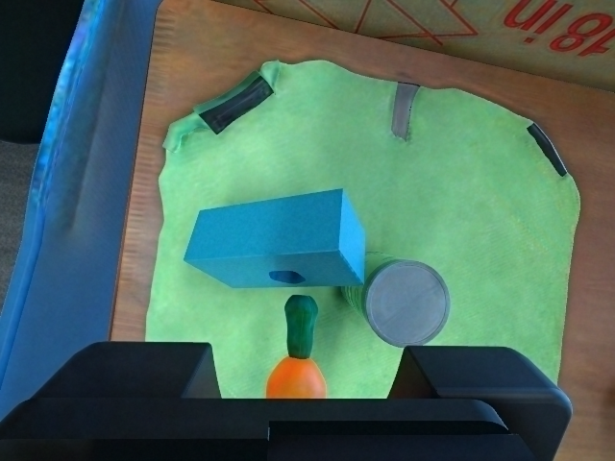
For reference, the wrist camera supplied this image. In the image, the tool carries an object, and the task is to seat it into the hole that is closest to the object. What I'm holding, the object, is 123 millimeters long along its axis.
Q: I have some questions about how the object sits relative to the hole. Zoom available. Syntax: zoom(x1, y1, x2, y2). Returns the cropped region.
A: zoom(190, 240, 390, 440)
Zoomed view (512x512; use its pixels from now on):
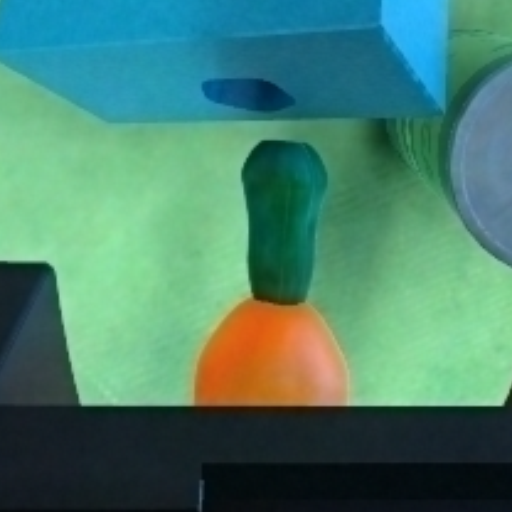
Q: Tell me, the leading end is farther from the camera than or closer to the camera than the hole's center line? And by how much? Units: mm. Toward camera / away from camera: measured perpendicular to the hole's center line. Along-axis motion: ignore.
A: 8 mm farther
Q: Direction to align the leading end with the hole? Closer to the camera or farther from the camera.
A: closer
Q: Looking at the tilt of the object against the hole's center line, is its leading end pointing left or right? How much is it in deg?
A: 5° left
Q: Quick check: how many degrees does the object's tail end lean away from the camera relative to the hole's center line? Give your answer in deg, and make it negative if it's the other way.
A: +15
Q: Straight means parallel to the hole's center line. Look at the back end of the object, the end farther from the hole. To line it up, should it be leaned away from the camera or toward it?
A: Toward it
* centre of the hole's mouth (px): [248, 95]
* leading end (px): [285, 140]
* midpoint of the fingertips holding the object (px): [263, 437]
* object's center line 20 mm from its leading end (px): [279, 244]
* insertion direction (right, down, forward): [0.11, -0.87, 0.47]
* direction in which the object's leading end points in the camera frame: [0.05, -0.97, 0.22]
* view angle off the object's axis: 89°
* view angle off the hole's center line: 71°
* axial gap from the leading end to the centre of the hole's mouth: 6 mm
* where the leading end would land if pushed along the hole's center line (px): [288, 112]
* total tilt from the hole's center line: 16°
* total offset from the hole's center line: 11 mm
